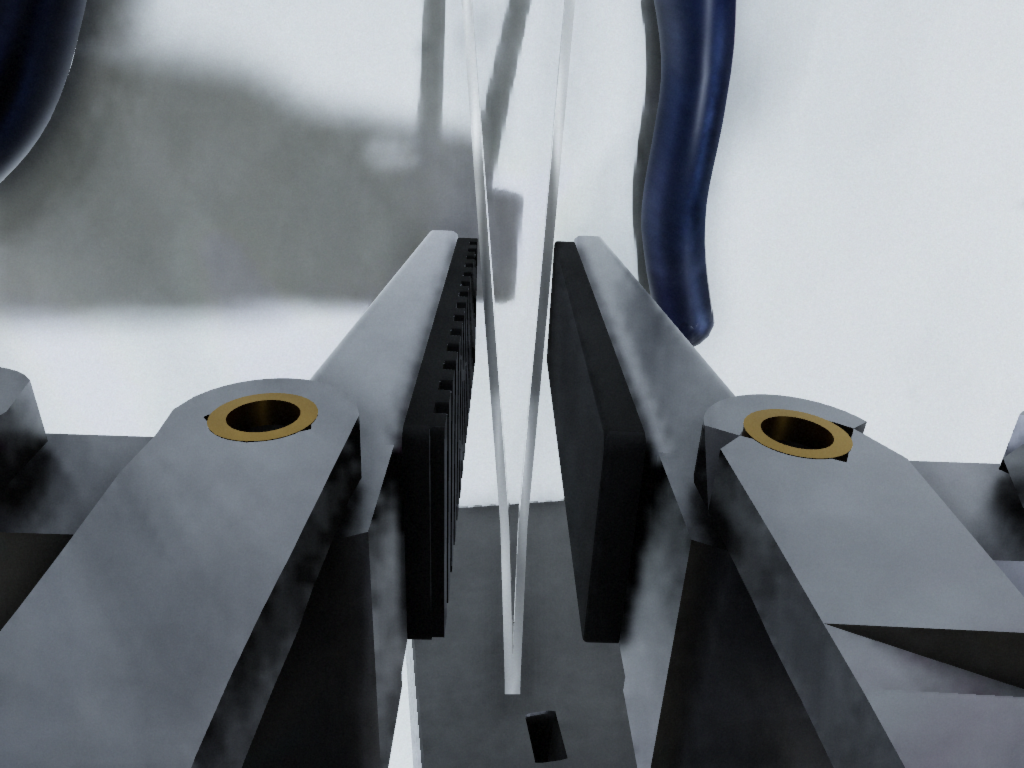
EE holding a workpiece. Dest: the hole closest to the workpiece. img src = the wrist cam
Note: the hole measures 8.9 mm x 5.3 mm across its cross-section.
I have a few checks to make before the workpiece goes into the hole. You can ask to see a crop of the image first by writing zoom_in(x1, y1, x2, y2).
zoom_in(340, 428, 680, 768)
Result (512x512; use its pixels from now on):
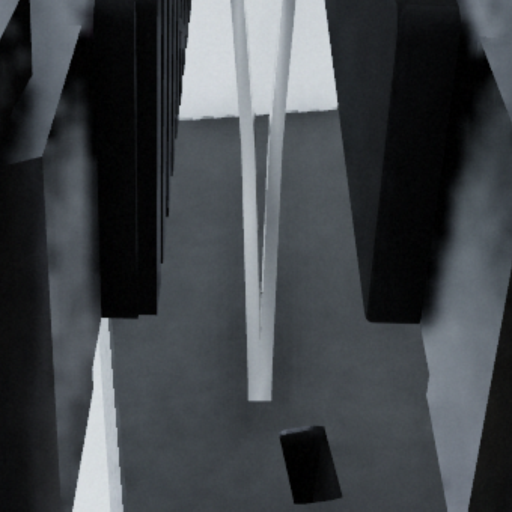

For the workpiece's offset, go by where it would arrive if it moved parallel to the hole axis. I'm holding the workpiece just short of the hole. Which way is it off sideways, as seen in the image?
Left.

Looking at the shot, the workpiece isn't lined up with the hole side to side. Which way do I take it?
Right

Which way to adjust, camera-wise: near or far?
Near.

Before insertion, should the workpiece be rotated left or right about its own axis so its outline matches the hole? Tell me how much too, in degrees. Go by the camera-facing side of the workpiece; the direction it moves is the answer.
11.6° right

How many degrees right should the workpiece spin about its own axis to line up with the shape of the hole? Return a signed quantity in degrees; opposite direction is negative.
11.6

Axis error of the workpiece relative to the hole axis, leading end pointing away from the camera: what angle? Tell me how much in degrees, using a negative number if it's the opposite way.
-19.4

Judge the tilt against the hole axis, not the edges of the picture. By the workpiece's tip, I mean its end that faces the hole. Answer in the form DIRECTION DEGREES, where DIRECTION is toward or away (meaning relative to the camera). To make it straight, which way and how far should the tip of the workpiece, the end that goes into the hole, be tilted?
away 19.4

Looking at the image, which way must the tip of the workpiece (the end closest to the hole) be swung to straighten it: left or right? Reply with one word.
left

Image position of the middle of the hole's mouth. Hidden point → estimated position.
(309, 463)

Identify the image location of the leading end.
(259, 384)

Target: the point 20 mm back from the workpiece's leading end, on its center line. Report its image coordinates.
(261, 220)

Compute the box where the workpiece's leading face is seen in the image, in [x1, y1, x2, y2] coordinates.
[247, 367, 271, 403]

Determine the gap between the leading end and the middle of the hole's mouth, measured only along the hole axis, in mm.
3.2

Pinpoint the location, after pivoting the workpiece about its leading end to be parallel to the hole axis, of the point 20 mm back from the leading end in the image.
(272, 259)

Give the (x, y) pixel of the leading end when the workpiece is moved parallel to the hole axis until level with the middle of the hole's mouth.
(258, 403)
